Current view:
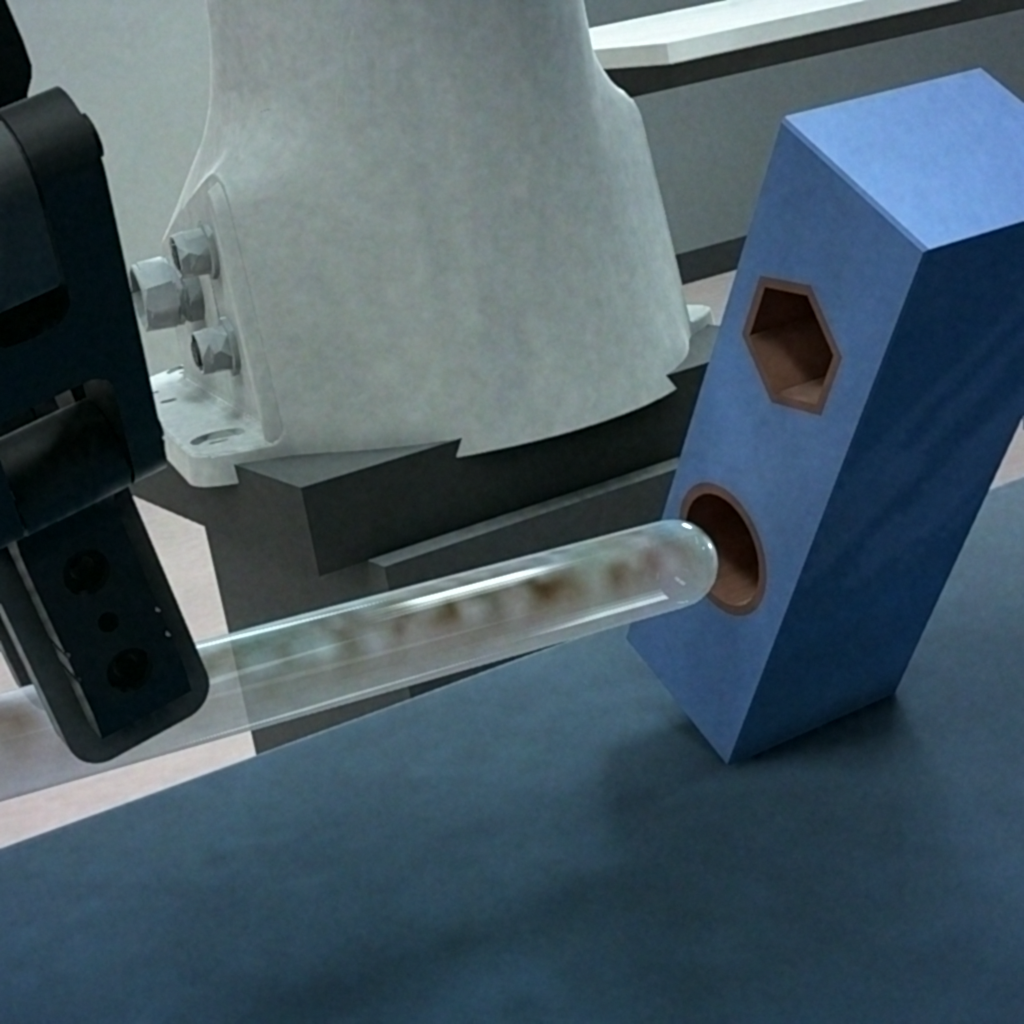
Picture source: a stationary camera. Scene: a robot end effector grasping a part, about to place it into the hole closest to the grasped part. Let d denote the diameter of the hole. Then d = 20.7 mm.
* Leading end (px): (709, 554)
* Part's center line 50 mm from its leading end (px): (452, 624)
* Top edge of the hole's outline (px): (700, 494)
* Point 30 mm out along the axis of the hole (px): (582, 601)
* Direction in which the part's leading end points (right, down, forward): [0.87, -0.22, 0.44]
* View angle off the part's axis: 59°
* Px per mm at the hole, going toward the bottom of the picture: 5.7
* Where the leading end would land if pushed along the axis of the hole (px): (737, 543)
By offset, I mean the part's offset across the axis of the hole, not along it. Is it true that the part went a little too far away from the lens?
No
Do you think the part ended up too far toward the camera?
Yes
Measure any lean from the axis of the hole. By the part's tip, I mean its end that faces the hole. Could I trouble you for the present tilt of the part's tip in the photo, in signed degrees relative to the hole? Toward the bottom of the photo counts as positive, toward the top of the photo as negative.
+5°
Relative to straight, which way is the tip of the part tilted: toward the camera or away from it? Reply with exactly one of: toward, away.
toward
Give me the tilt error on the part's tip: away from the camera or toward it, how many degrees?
Toward the camera, 2°
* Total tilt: 5°
